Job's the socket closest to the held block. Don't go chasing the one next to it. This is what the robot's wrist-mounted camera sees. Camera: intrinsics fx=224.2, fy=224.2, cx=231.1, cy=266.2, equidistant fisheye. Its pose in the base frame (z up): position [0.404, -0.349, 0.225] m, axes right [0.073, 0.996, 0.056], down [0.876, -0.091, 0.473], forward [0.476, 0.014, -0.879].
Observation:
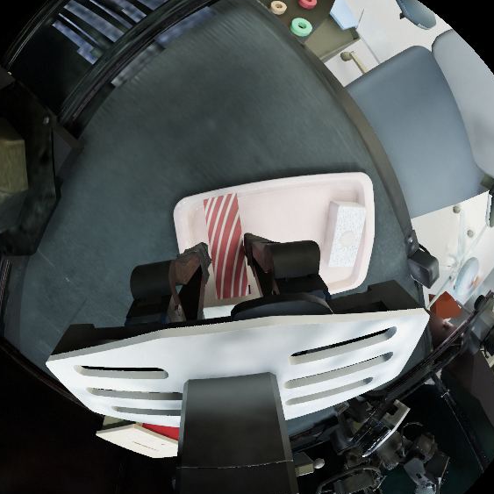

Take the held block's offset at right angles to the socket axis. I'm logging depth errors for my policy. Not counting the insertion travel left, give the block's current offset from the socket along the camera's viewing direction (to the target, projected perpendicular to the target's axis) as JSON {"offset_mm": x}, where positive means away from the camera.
{"offset_mm": -14.3}
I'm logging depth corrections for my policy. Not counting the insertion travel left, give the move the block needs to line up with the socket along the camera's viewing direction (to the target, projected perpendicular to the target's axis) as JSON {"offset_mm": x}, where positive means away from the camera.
{"offset_mm": 14.3}
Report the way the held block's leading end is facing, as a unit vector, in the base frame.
[0.96, 0.06, 0.29]
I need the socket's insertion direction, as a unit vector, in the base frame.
[1.00, 0.04, 0.00]
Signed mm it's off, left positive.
1.8 mm
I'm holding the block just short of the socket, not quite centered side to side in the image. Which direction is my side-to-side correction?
Rightward.
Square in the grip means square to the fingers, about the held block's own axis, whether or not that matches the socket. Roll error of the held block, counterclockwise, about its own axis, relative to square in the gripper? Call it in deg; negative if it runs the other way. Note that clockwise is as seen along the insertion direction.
+1
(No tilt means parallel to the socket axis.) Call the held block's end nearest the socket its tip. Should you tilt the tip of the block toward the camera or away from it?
away
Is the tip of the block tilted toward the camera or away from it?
toward
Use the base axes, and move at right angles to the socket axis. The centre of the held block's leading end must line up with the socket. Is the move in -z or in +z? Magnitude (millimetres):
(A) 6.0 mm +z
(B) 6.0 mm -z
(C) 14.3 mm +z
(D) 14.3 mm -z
D
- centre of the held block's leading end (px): (233, 295)
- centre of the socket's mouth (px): (235, 291)
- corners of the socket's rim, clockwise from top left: (219, 288), (249, 284), (251, 293), (219, 297)
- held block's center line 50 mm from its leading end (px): (224, 231)
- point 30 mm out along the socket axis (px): (231, 259)
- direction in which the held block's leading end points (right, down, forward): [0.14, 0.97, 0.20]
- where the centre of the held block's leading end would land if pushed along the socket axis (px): (234, 301)
